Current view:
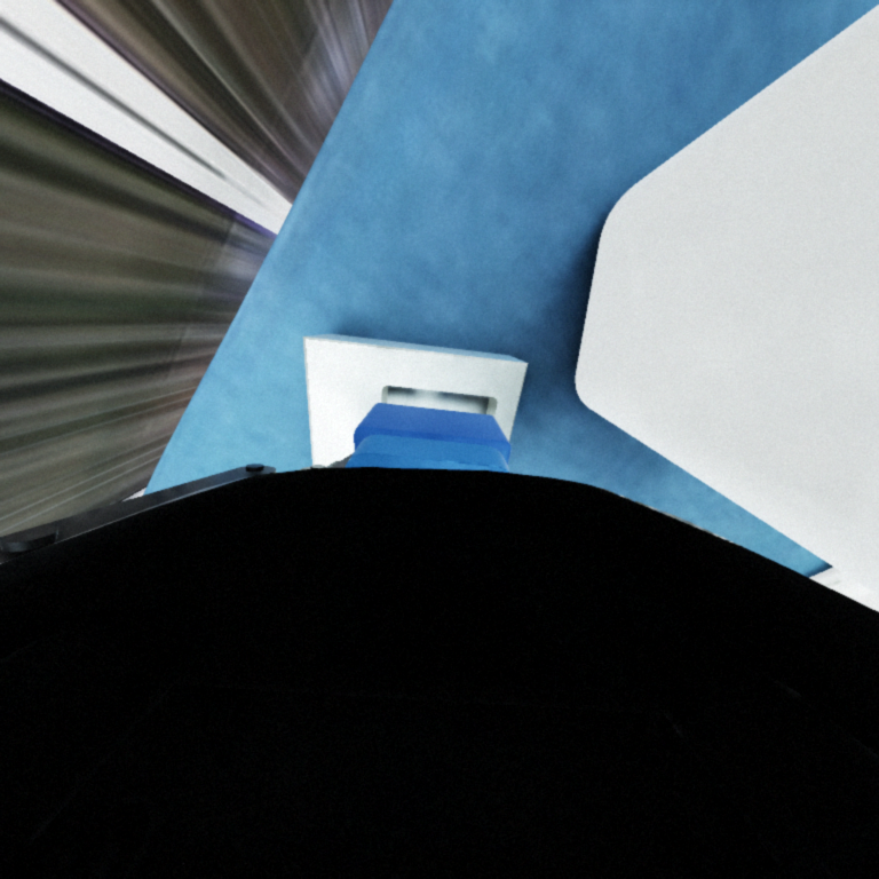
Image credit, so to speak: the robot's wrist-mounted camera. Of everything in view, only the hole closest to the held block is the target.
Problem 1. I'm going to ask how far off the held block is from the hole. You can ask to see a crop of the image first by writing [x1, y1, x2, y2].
[320, 350, 580, 610]
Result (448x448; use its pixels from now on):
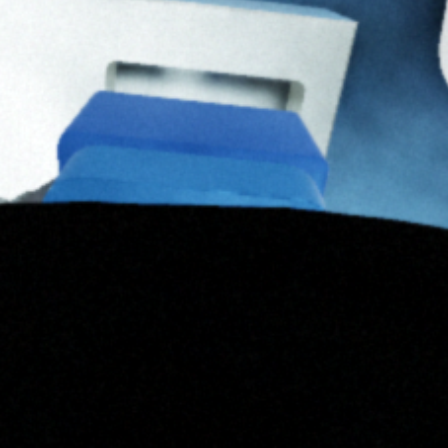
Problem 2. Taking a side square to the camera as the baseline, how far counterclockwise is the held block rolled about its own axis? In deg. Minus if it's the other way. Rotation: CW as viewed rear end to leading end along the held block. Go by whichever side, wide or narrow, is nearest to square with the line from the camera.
-2
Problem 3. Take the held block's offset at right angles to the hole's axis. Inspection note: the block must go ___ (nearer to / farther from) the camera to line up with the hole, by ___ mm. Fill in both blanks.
Nearer to, 5 mm
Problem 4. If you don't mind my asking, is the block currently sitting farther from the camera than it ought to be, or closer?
farther
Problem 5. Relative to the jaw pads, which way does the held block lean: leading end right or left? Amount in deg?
Hard to tell from this view: probably between 6° left and 28° right. A closer look or another angle would help.
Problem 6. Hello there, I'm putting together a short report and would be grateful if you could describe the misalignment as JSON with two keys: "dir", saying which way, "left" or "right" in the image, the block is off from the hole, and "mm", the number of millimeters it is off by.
{"dir": "left", "mm": 3}
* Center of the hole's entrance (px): [196, 162]
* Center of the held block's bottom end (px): [187, 194]
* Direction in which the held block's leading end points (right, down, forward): [0.00, -0.39, 0.92]
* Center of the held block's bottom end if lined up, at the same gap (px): [197, 181]
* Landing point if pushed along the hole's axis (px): [188, 174]
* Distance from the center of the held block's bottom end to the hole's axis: 6 mm
